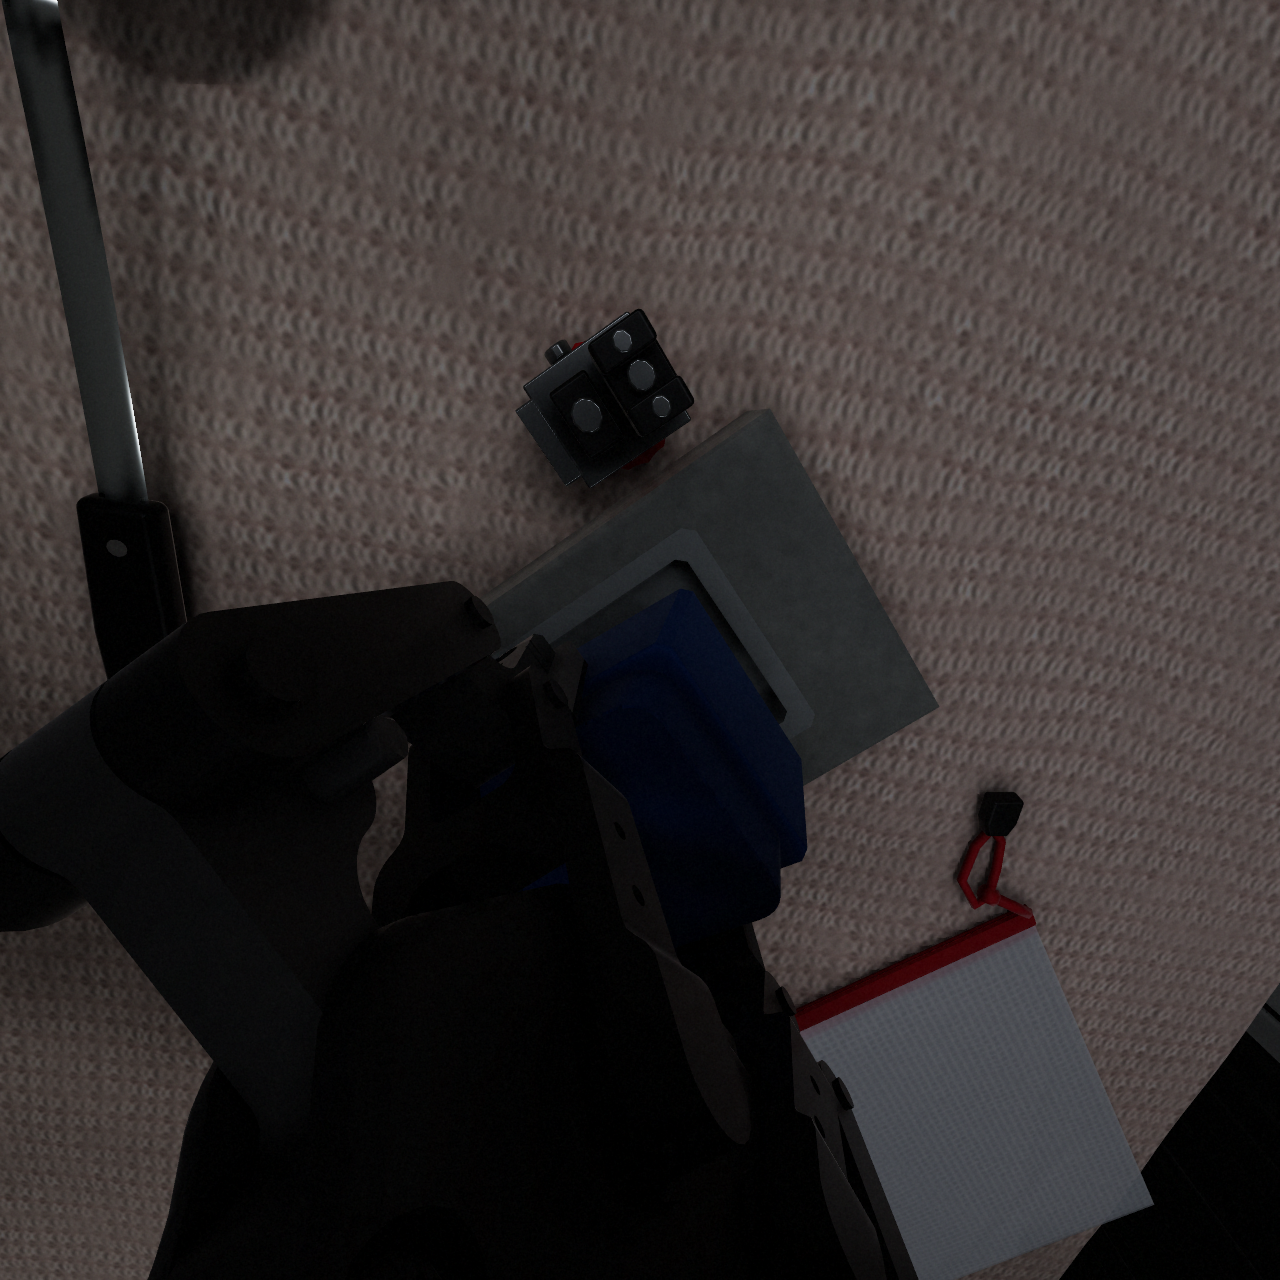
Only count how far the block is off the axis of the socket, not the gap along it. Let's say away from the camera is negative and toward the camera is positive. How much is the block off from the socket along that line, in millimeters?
-1 mm

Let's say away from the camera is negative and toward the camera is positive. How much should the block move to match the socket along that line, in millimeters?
+1 mm

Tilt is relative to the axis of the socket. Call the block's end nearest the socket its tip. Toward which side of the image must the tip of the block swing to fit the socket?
Left

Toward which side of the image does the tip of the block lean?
Right

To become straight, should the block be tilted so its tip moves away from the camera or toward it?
It should be tilted so its tip moves away from the camera.
